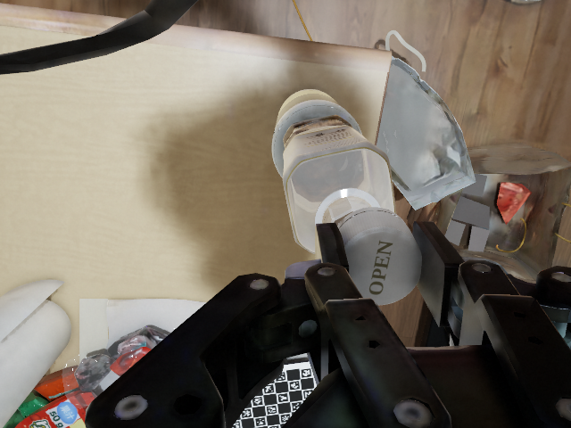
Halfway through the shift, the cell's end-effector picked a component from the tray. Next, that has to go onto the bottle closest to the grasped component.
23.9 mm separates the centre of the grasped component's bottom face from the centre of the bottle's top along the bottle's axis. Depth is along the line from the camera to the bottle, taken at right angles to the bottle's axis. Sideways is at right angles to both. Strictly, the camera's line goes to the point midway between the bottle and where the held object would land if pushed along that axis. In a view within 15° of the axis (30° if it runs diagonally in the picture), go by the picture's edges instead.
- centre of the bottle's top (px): (354, 235)
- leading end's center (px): (370, 245)
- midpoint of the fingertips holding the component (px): (372, 247)
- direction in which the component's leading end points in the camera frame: [0.01, -0.30, 0.95]
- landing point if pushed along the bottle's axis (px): (360, 225)
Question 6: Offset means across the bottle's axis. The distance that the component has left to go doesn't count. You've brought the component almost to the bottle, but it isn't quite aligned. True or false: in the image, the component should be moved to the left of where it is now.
True
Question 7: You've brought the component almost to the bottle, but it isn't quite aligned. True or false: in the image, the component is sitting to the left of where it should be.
False
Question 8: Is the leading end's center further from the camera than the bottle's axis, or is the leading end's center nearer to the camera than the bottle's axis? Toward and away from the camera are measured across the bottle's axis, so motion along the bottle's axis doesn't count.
nearer
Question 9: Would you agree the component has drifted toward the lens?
Yes
